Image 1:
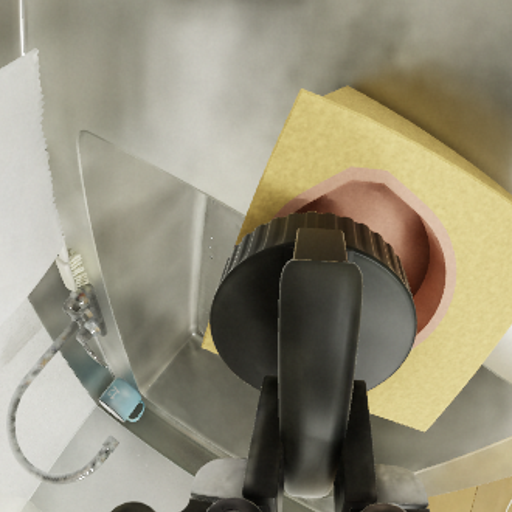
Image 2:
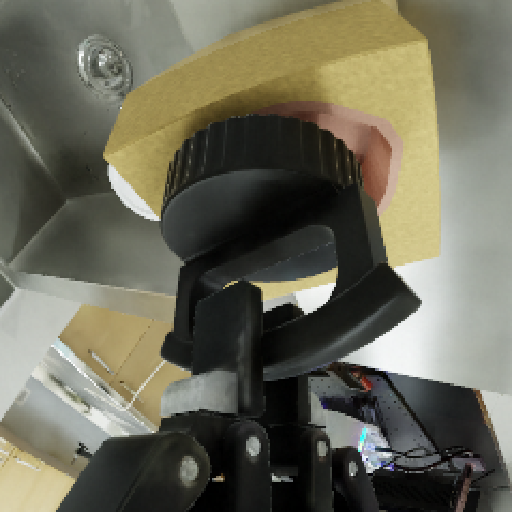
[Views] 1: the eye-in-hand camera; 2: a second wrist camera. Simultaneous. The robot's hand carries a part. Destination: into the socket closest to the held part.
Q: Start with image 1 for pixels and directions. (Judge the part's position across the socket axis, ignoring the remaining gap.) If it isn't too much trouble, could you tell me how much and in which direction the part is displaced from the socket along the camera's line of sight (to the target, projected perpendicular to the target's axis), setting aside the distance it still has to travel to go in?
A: 4.2 mm away from the camera
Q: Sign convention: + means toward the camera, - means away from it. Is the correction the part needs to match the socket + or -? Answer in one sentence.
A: The correction is +.
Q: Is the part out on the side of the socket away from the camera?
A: Yes
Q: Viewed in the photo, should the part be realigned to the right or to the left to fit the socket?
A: Right
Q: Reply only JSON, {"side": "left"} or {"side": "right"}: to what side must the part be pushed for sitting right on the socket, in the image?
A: {"side": "right"}
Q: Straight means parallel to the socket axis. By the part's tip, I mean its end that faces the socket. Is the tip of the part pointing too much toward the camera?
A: Yes
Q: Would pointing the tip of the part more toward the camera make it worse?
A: Yes
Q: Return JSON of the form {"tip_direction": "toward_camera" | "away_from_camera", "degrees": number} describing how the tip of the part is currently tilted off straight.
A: {"tip_direction": "toward_camera", "degrees": 9}
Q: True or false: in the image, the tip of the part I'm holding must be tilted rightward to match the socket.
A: True
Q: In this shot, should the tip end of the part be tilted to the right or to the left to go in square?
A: It should be tilted to the right.
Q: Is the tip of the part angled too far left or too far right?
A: Too far left
